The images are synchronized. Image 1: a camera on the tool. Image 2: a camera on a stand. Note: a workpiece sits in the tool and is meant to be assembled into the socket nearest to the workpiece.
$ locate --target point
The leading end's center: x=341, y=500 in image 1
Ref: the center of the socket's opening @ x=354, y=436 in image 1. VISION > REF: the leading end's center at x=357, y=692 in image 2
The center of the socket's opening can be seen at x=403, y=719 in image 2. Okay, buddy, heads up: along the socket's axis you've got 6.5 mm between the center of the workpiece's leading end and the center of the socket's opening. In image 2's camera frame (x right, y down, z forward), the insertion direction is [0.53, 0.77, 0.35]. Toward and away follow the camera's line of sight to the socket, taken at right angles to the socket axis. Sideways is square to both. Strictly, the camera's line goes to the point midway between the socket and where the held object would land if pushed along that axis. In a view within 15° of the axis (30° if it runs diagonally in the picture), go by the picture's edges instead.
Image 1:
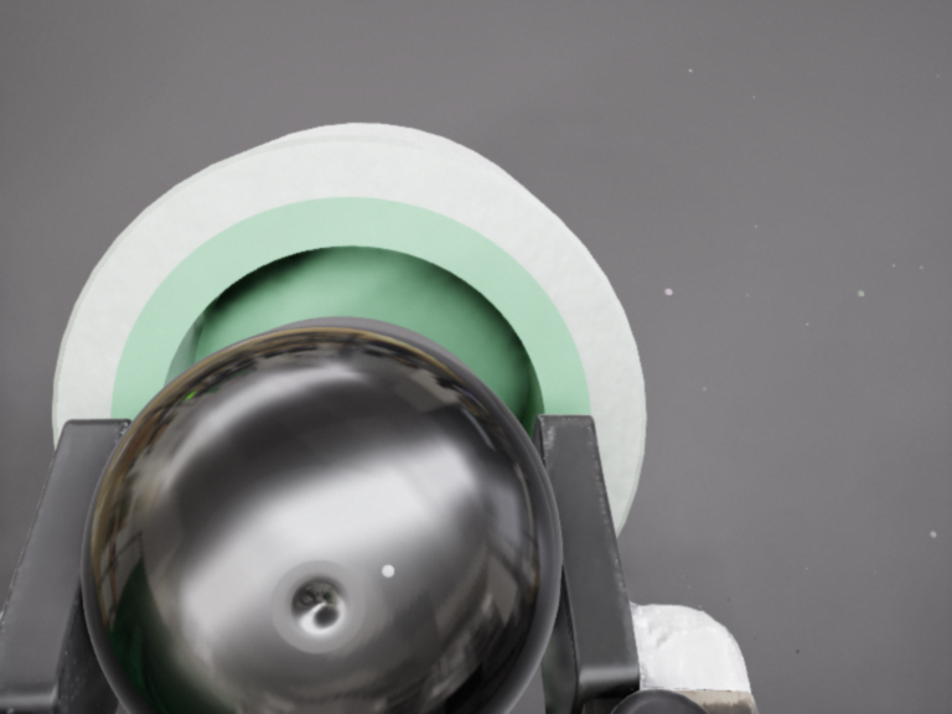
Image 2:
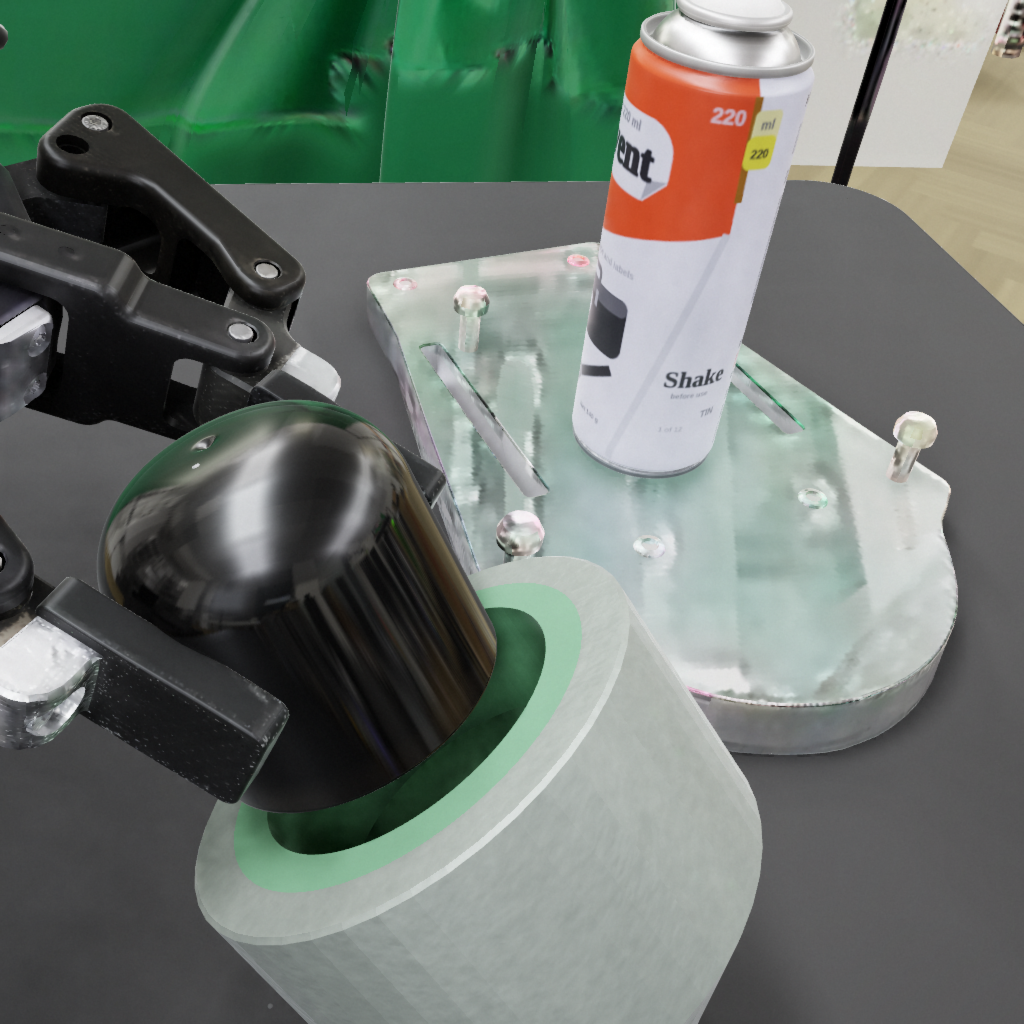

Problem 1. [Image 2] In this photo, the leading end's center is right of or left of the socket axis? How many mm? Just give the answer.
Left, 3.3 mm

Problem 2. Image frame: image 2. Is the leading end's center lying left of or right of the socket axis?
Left

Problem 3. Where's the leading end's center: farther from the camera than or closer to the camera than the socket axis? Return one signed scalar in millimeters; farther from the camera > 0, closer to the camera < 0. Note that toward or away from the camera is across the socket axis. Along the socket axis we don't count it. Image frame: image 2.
6.9

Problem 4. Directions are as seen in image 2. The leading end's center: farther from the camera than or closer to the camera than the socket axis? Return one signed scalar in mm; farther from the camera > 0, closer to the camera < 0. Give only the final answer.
6.9

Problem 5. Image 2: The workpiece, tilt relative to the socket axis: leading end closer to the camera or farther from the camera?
Farther

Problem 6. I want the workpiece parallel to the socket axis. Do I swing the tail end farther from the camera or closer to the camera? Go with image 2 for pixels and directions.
Farther
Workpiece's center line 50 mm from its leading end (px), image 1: x=320, y=597
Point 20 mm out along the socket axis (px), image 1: x=346, y=487
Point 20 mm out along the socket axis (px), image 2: x=336, y=634
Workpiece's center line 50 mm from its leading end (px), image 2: x=215, y=460
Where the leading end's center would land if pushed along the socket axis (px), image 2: x=378, y=718
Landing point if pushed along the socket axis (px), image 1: x=344, y=484

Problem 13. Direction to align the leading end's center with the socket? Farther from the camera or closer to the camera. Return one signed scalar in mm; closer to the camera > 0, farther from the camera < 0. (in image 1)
7.7

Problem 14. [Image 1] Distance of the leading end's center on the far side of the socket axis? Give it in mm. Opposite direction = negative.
7.7
